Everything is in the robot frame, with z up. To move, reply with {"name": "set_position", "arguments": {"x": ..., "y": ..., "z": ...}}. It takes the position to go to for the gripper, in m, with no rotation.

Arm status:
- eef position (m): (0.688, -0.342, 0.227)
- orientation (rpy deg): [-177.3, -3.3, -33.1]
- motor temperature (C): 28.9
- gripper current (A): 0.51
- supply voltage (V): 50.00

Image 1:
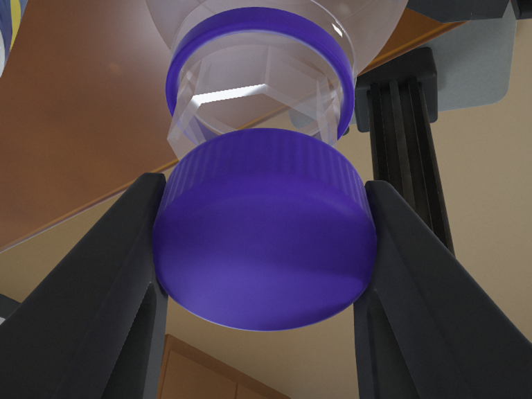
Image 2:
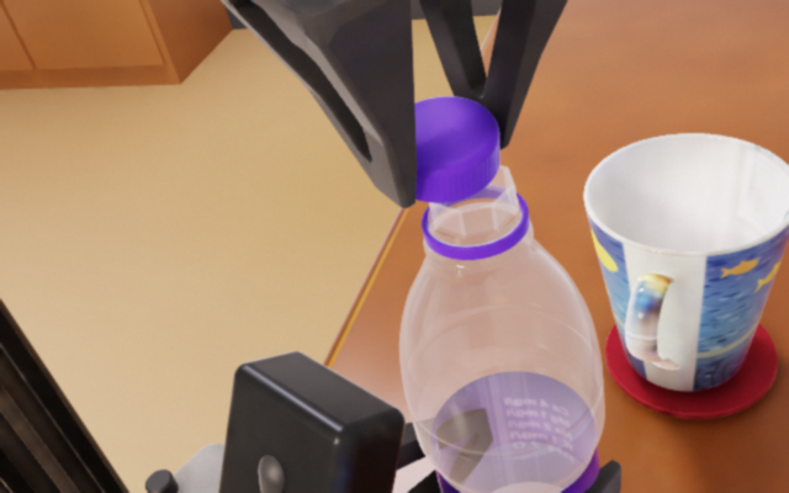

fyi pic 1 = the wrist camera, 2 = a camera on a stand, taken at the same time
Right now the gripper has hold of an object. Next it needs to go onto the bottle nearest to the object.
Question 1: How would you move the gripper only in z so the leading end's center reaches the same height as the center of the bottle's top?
{"name": "set_position", "arguments": {"x": 0.688, "y": -0.342, "z": 0.222}}
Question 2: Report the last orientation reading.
[-177.3, -3.3, -33.1]
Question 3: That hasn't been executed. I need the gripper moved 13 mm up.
{"name": "set_position", "arguments": {"x": 0.688, "y": -0.342, "z": 0.240}}
